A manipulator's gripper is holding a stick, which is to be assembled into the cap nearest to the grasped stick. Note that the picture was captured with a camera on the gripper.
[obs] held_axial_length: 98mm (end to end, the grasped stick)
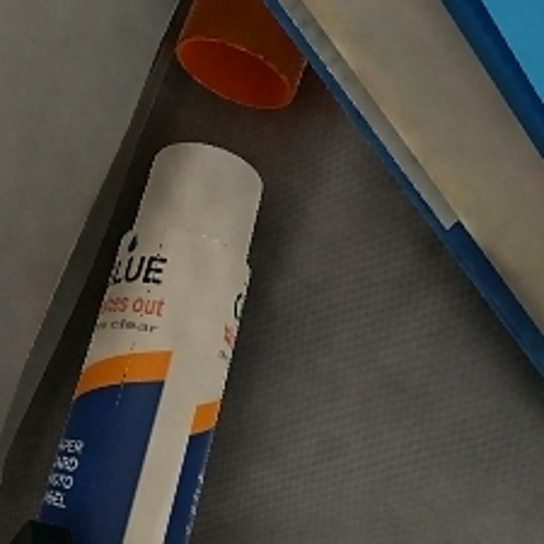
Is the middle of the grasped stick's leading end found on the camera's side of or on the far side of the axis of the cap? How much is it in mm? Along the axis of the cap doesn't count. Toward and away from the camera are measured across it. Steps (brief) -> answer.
Leading end at [208, 177], cap at [234, 75]
Gap along the axis ≈ 22.5 mm
Pushed straight in, it lands at [246, 79]
Its miss has a component of 1.8 px towards the camera
Scale that way ≈ 1.99 px/mm
Offset = 1.8 / 1.99 = 0.9 mm
=> 0.9 mm to the camera's side

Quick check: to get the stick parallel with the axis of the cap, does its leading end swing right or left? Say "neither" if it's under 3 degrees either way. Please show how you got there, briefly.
Leading end at [208, 177]
50 mm back along its center line: [146, 406]
If it were straight, that would be at [122, 400]
The difference has a component of 22.4 px right
At about 5.09 px/mm, that's 22.4 / 5.09 = 4.4 mm
Its back end leans asin(4.4 / 50) = 5° that way, so its leading end points left
=> right

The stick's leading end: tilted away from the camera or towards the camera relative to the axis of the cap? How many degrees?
17 degrees away
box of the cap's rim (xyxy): [180, 39, 288, 106]
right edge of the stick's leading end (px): [260, 195]
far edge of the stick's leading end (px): [199, 203]
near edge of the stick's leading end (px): [218, 147]
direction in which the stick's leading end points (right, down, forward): [0.22, -0.93, 0.29]
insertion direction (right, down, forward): [0.36, -0.93, 0.02]
